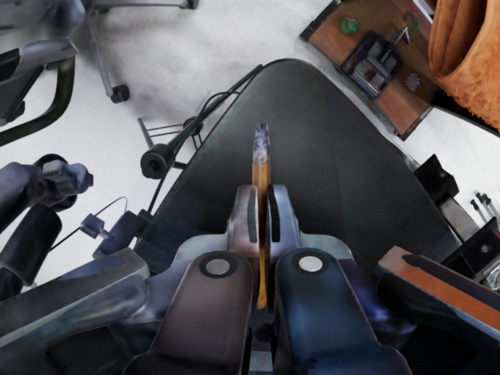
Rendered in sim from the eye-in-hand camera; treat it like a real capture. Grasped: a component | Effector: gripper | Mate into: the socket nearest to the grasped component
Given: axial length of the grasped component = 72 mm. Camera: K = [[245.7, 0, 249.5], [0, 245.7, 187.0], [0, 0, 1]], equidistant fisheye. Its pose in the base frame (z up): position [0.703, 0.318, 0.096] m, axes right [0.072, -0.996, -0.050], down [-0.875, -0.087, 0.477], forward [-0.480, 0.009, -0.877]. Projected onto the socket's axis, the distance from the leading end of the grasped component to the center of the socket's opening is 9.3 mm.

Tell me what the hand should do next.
Swing the component's rear end 10° right and 12° toward the camera, pivoting on its leading end. Move the component 6.1 mm right and 6.7 mm toward the camera. Then push it straight in.
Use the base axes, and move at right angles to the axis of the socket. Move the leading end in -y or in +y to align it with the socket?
-y
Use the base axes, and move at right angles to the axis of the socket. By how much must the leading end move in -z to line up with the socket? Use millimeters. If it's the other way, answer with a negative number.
-8.0
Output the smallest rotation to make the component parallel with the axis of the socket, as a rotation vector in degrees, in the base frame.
[-1, -14, -7]
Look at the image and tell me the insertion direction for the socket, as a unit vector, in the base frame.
[-1.00, 0.05, 0.00]
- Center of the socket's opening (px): (265, 332)
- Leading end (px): (258, 305)
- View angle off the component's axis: 48°
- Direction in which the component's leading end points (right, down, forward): [0.00, 0.97, 0.26]
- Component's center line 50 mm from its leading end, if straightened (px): (282, 208)
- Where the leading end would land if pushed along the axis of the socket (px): (255, 316)
